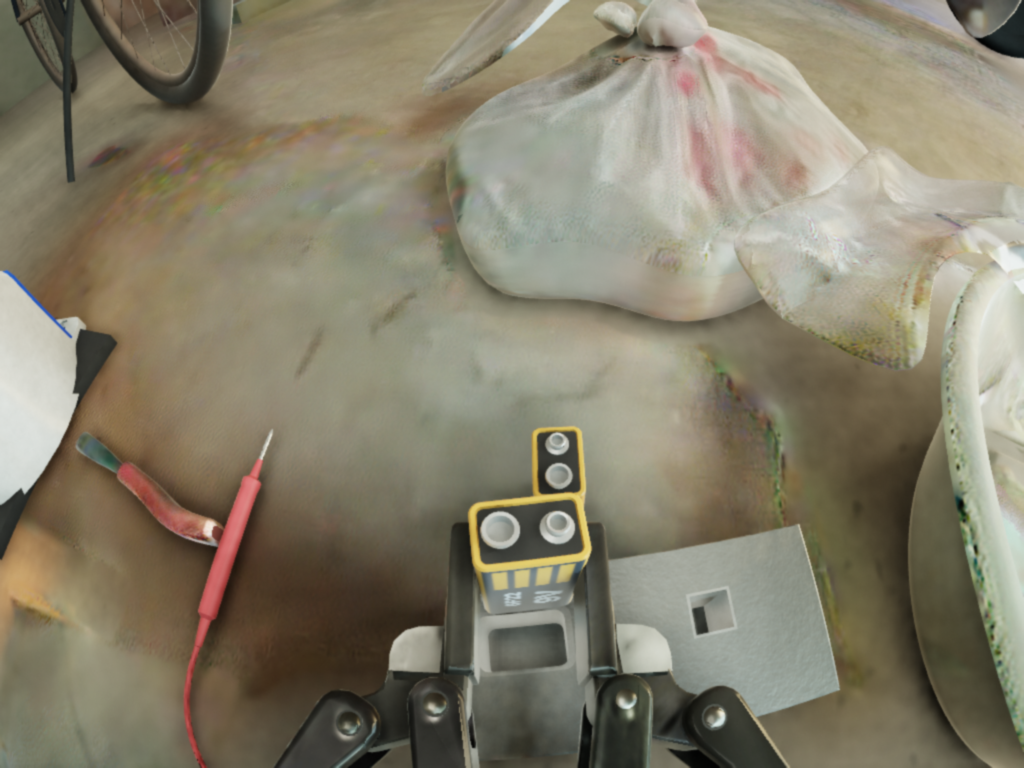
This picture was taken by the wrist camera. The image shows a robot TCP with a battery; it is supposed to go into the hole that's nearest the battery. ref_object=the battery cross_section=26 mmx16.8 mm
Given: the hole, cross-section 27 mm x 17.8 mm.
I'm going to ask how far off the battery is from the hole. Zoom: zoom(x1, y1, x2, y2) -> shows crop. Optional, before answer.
zoom(350, 420, 640, 710)
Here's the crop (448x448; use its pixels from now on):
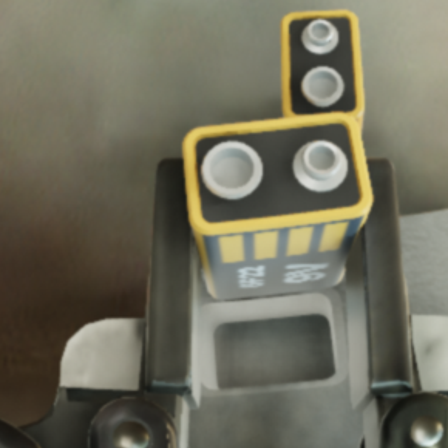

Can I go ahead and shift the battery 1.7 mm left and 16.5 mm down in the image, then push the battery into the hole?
No. Swing the battery's back end 4° left and 2° down in the image, pivoting on its bottom. Then make that move, and push it straight in.

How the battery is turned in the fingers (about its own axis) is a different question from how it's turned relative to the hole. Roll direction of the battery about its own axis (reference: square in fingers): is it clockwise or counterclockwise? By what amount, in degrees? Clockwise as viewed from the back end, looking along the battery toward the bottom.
Counterclockwise, 7°

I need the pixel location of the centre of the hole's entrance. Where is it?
(265, 341)

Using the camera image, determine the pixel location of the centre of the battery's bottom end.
(271, 253)

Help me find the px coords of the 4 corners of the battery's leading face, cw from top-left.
(200, 220), (331, 205), (345, 285), (208, 302)

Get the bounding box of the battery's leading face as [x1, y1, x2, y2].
[200, 205, 345, 302]

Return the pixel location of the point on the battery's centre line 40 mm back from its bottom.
(275, 182)

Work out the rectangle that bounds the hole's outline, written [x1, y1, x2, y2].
[194, 291, 339, 390]

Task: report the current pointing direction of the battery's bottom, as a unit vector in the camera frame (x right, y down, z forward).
[0.01, 0.61, 0.79]

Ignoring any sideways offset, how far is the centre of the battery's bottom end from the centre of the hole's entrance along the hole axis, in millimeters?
Can't tell exactly from nearly end-on: about 0 to 13 mm. A side view would settle it.

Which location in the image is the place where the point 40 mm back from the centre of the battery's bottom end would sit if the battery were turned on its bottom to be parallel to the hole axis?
(255, 193)

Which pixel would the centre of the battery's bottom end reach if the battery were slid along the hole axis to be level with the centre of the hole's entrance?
(273, 261)

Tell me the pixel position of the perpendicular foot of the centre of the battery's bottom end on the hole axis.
(263, 337)
